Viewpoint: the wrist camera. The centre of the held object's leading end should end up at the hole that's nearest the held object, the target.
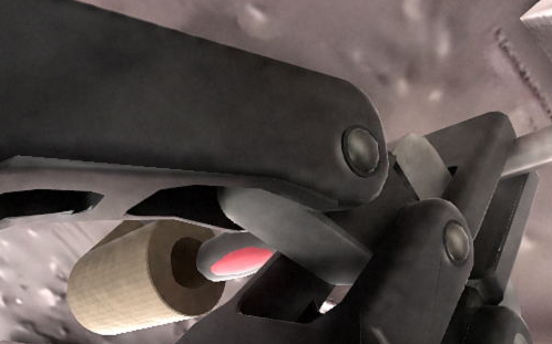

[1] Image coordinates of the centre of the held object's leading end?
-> (205, 263)
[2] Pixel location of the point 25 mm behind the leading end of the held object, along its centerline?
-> (243, 250)
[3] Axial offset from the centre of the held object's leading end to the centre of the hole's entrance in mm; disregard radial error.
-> 4.6 mm
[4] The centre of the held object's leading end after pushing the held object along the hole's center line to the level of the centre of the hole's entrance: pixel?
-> (198, 265)
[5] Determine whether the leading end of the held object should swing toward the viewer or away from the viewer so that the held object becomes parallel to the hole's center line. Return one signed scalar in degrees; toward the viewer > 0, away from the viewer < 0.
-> 12
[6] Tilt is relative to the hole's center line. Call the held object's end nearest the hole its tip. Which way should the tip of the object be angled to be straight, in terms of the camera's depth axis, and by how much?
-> Toward the camera, 12°
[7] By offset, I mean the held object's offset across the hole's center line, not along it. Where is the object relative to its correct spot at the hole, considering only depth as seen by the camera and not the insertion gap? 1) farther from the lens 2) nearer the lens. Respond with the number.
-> 1
